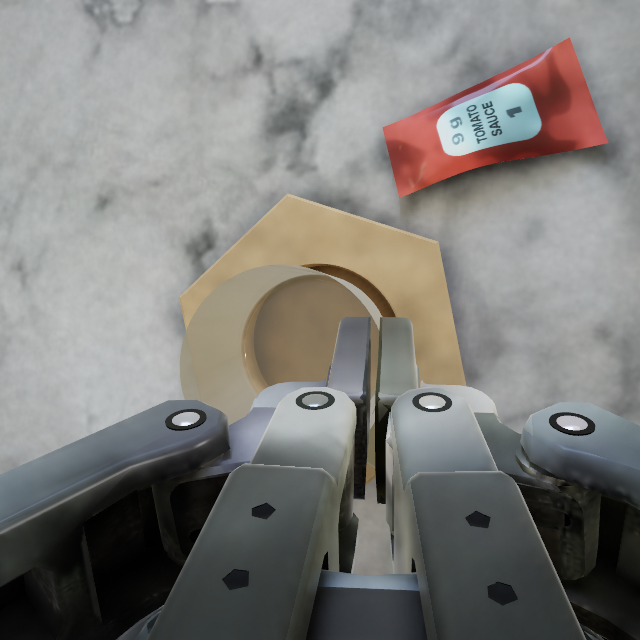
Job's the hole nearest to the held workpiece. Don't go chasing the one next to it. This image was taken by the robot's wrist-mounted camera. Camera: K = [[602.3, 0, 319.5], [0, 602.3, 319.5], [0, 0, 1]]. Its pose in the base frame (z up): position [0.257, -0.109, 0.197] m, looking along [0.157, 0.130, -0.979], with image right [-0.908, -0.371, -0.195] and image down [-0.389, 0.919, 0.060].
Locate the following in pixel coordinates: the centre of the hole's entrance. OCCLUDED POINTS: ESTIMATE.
(317, 347)
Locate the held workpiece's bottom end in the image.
(315, 348)
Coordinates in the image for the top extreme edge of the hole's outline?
(317, 263)
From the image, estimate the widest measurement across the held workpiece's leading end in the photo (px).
147 px
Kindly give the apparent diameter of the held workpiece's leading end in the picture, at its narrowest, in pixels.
144 px
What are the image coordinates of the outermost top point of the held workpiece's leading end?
(315, 274)
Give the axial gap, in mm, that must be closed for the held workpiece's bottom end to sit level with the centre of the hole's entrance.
Can't tell exactly from nearly end-on: about 0 to 15 mm. A side view would settle it.
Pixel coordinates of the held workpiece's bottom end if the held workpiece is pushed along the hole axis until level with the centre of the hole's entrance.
(317, 347)
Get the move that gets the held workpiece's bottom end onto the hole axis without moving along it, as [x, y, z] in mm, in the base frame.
[0.0, 0.0, 0.0]
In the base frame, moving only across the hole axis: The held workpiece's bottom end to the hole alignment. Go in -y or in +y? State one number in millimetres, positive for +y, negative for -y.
0.0
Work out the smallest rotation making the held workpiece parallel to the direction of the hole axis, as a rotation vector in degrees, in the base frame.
[-1, 2, 0]
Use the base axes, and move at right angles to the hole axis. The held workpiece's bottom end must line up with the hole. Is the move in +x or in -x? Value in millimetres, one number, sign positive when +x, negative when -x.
0.0
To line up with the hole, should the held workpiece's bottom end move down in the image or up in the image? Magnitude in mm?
0.0 mm
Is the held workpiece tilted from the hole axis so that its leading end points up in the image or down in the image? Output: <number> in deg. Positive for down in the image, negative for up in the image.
1
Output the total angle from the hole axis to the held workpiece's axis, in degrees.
3°
